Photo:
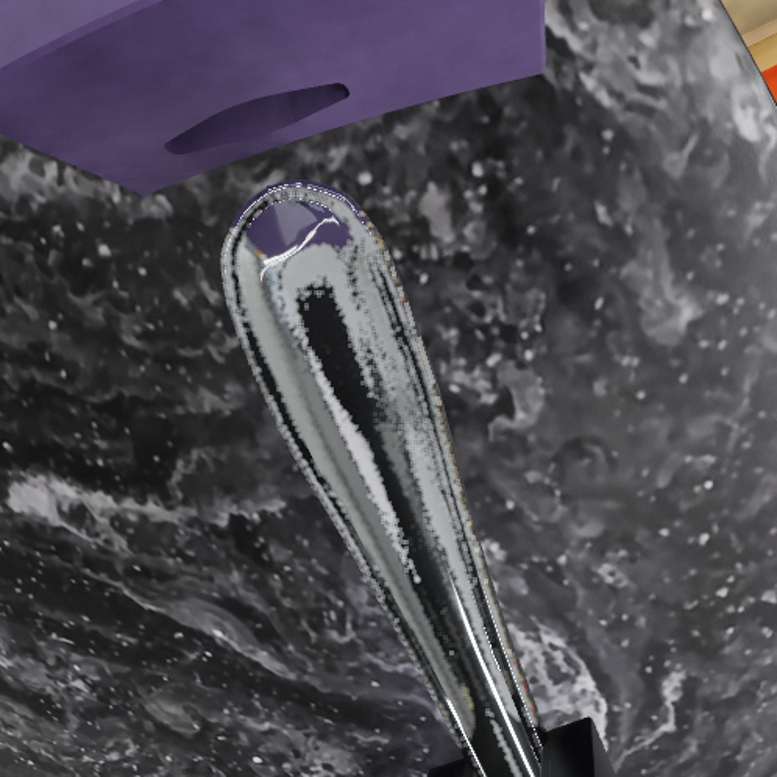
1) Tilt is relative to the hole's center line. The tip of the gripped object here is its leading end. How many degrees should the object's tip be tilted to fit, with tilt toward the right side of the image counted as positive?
9°
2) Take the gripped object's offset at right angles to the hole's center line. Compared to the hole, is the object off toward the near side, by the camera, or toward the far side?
Toward the far side, 6 mm.
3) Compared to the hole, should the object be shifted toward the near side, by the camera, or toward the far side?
Toward the near side, 6 mm.
